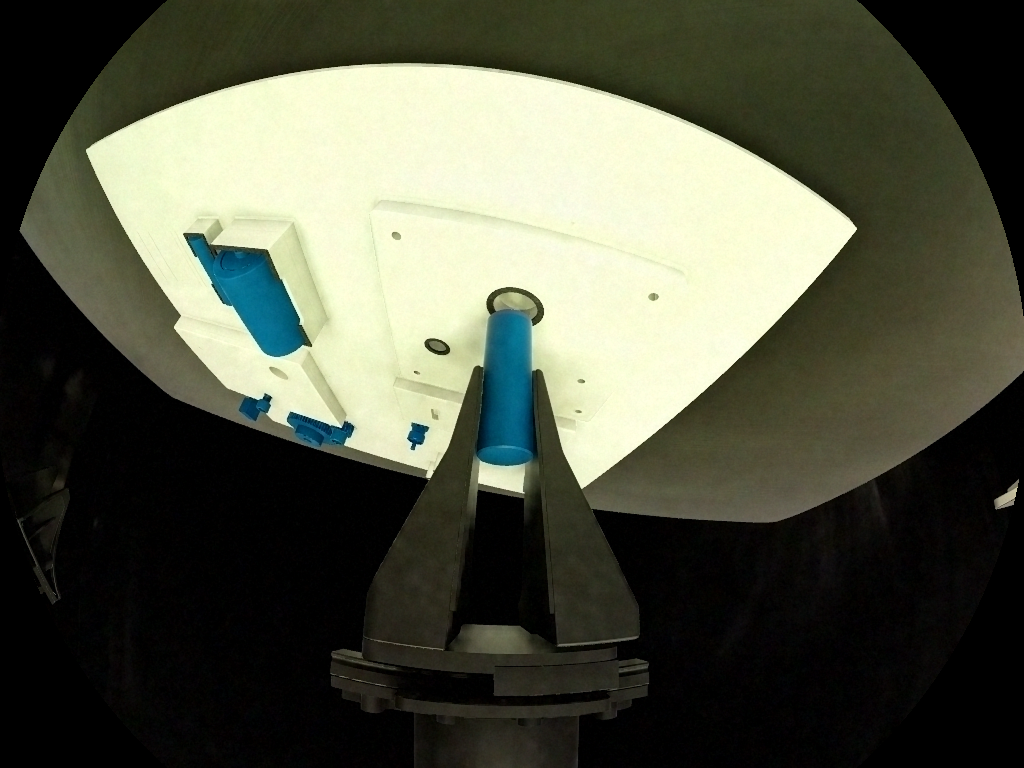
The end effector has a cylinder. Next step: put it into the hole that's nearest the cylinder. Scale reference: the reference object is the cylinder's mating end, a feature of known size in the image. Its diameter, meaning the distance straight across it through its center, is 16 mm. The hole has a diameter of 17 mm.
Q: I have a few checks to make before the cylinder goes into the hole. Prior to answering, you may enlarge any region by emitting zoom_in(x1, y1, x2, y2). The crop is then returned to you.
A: zoom_in(340, 220, 600, 480)
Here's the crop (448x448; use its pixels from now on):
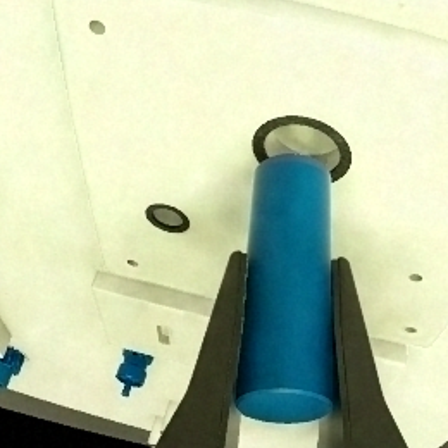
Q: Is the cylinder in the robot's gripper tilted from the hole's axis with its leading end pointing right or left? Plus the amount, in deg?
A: Left, 10 degrees
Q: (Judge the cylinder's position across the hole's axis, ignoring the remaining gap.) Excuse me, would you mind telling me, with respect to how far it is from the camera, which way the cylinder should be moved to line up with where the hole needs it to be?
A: Farther from the camera
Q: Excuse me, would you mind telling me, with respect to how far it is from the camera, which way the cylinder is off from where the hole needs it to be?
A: Too near the camera
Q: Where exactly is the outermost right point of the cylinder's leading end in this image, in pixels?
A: [330, 183]
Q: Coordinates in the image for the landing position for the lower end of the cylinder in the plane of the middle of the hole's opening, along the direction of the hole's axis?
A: [301, 141]
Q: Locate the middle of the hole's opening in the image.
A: [301, 153]
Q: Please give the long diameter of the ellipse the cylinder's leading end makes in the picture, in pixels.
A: 78 px
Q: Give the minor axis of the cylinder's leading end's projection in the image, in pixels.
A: 51 px
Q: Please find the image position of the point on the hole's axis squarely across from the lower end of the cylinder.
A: [291, 189]
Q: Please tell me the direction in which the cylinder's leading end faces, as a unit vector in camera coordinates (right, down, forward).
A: [0.02, -0.85, 0.52]
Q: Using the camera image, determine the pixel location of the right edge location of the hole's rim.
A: [339, 163]
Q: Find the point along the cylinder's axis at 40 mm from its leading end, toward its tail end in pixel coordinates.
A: [286, 358]
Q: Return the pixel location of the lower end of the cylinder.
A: [291, 178]
